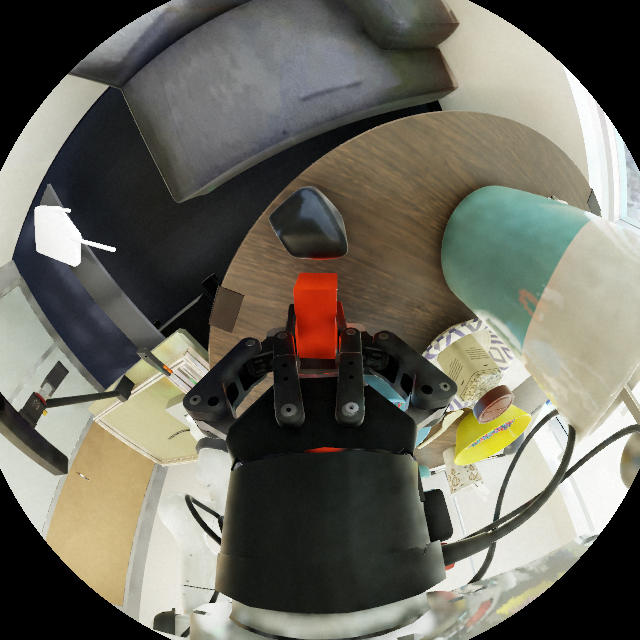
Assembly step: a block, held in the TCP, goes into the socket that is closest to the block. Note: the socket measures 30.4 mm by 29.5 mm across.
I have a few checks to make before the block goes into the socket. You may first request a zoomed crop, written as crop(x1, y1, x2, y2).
crop(230, 240, 390, 400)
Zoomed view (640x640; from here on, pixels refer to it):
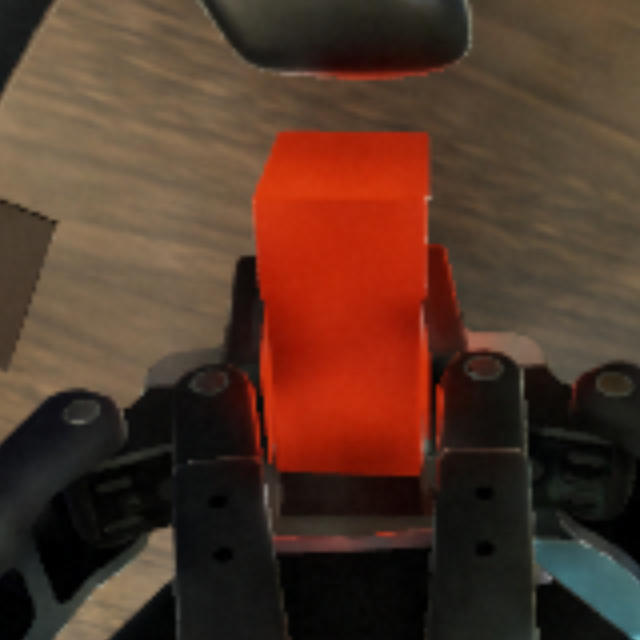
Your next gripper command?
Swing the block's tail end 3.2° right, pivoting on its leading end. Turn it 6.7° counterclockwise, as seen from its tail end. Shift the block 8.8 mm towards the camera. Then guide it straight in.
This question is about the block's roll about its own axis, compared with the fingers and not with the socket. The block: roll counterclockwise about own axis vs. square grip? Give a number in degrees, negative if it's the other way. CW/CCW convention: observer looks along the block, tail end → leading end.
-6.6
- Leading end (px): (353, 428)
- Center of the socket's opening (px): (353, 463)
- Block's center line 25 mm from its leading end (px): (350, 326)
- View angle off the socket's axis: 48.0°
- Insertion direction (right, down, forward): [-0.04, 0.83, 0.55]
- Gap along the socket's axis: 1.8 mm
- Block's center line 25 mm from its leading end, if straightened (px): (358, 327)
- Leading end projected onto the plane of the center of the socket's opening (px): (353, 434)
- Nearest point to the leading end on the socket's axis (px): (353, 456)
